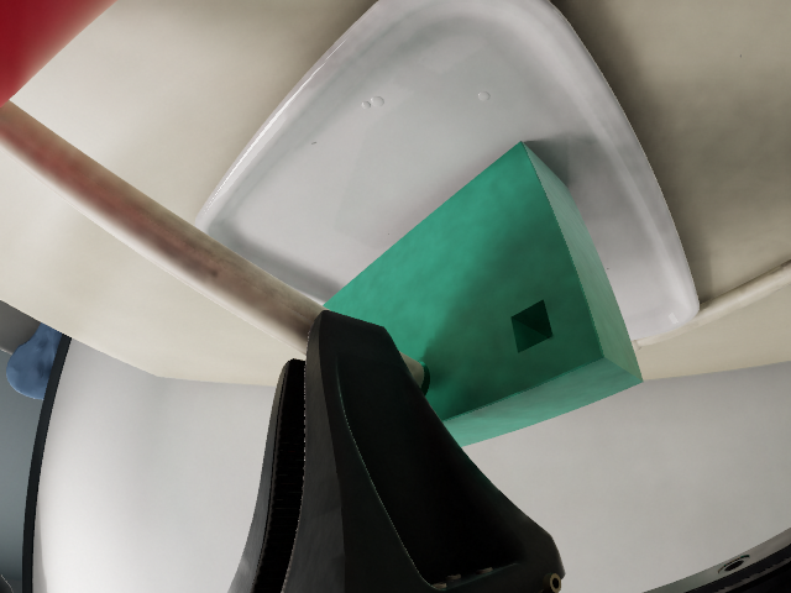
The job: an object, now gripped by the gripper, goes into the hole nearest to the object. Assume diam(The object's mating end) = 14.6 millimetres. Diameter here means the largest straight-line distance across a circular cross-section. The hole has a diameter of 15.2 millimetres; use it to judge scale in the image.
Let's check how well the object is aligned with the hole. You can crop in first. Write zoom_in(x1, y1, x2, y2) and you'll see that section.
zoom_in(280, 250, 520, 490)
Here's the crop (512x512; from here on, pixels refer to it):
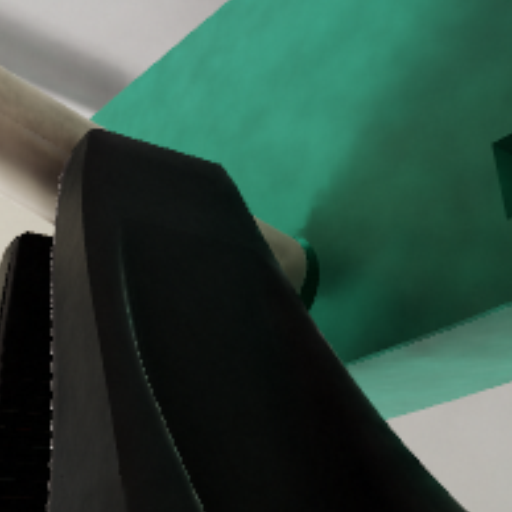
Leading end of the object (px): [283, 290]
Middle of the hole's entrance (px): [284, 285]
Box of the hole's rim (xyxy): [251, 236, 319, 334]
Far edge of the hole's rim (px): [254, 277]
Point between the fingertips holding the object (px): [121, 231]
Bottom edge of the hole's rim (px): [269, 333]
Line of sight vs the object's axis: 64°
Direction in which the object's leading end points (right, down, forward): [0.81, 0.51, 0.30]
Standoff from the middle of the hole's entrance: 2.5 mm
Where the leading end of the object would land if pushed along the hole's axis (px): [295, 293]
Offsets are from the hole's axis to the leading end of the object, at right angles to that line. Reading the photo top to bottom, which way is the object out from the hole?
Toward the bottom
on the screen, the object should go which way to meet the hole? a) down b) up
b
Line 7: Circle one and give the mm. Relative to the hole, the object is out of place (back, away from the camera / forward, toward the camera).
Forward, toward the camera, 3.2 mm
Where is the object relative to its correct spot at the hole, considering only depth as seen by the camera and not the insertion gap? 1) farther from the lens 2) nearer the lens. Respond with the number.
2
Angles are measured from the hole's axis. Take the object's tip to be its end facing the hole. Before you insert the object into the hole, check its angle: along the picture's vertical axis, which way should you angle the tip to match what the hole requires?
Up
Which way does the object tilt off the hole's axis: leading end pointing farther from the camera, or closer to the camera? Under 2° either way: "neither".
Closer
